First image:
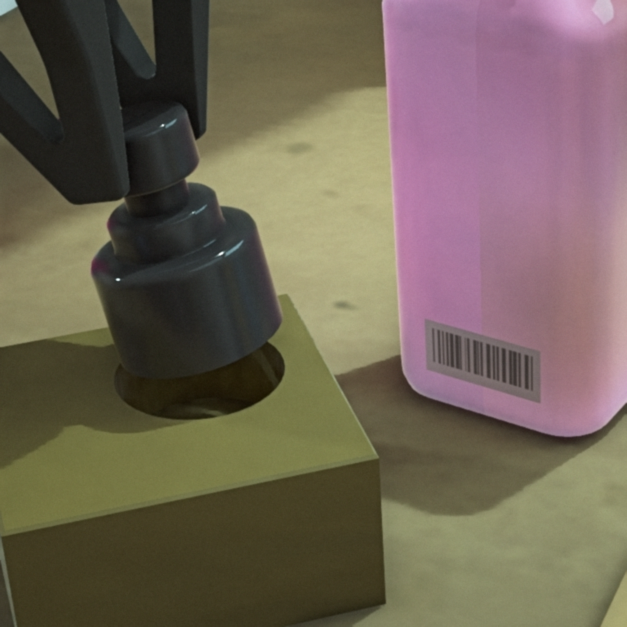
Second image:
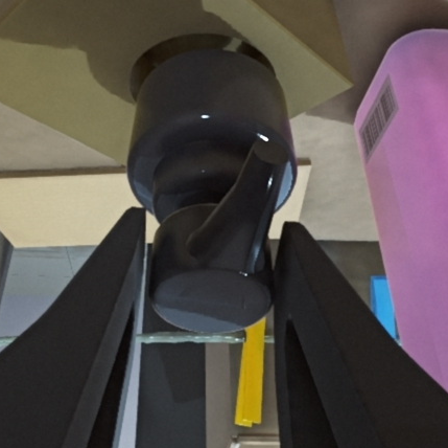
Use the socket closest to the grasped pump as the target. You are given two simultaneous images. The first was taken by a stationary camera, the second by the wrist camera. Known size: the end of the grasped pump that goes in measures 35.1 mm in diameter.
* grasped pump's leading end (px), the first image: (201, 335)
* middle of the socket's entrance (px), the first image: (199, 372)
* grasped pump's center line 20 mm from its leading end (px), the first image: (174, 250)
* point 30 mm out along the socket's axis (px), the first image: (186, 246)
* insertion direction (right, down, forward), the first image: [0.06, 0.86, 0.50]
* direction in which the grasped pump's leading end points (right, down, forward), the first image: [0.25, 0.88, 0.41]
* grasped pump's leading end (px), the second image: (210, 111)
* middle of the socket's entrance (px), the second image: (202, 86)
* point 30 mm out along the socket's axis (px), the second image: (203, 195)
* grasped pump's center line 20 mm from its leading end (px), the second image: (211, 173)
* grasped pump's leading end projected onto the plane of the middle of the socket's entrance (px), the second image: (210, 86)
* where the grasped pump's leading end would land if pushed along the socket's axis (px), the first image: (204, 367)

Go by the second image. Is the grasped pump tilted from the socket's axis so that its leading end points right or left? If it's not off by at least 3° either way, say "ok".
ok

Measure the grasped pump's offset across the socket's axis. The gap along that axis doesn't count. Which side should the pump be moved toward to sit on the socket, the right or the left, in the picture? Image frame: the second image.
left

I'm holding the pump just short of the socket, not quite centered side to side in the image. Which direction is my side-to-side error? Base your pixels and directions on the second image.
Rightward.

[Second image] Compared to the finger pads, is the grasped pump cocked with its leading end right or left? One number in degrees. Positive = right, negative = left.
-2

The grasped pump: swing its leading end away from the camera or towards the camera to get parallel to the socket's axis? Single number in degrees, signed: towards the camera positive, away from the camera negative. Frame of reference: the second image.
12

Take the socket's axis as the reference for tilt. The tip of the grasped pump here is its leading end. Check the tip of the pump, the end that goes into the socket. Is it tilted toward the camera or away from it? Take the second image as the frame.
Away from it

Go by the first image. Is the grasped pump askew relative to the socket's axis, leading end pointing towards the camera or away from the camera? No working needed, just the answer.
towards

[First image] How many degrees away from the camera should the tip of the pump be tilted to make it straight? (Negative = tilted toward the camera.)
6°
